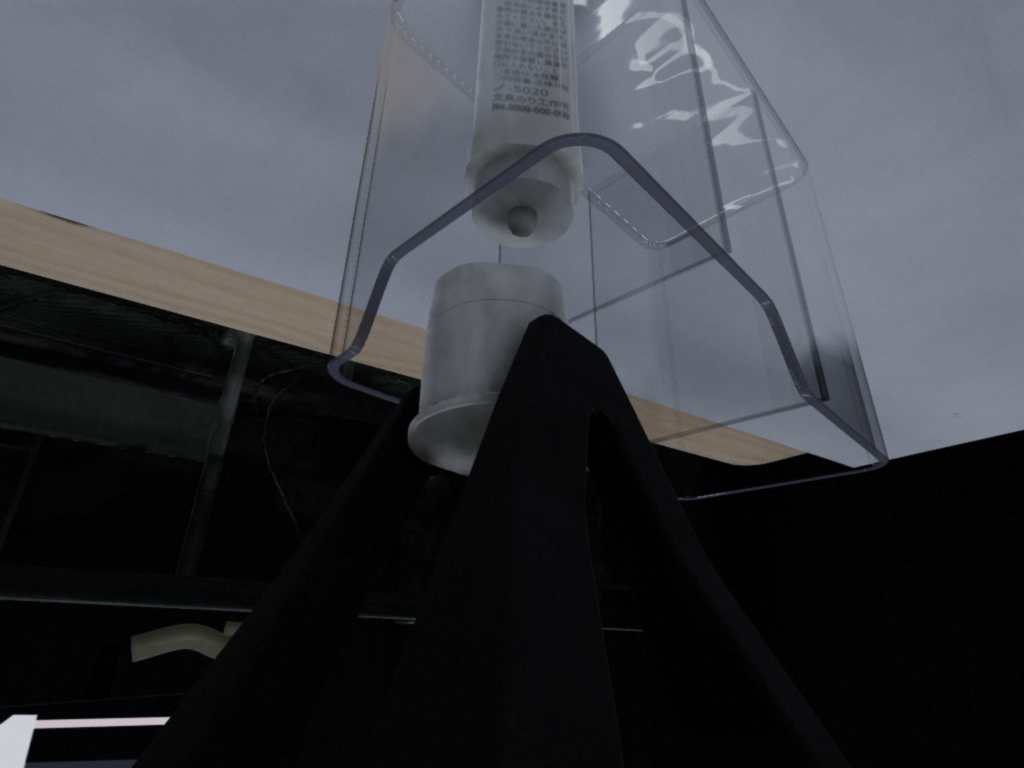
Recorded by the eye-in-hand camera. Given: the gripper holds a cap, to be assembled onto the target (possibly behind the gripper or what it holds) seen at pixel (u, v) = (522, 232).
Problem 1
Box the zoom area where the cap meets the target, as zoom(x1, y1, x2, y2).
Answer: zoom(350, 170, 620, 440)
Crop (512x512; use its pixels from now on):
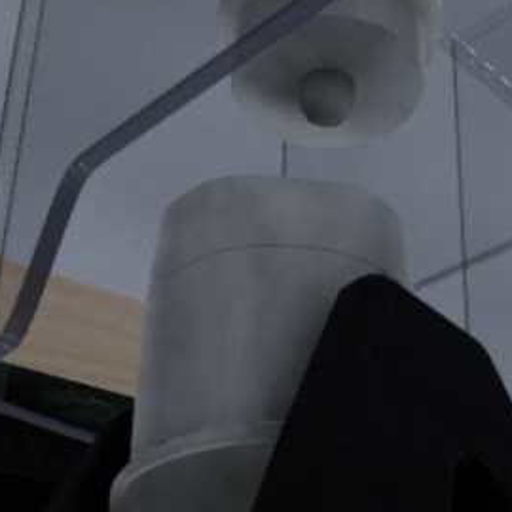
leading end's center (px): (279, 260)
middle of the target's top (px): (326, 118)
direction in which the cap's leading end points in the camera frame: [-0.02, -0.86, 0.51]
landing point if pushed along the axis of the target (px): (284, 120)
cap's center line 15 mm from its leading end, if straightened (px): (274, 409)
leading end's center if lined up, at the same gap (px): (324, 259)

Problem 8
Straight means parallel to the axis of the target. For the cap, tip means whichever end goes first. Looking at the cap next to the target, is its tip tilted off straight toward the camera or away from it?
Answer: Its tip is tilted off away from the camera.

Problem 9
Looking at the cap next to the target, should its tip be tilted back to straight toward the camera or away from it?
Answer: Its tip should be tilted back toward the camera.

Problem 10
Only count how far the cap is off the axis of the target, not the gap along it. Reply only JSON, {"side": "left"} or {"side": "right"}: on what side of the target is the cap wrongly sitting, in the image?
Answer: {"side": "left"}

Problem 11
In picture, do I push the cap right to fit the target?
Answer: Yes

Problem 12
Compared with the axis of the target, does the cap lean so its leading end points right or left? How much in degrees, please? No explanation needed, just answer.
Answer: left, 2°

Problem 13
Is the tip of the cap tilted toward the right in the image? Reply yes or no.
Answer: no
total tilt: 6°
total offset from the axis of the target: 4 mm
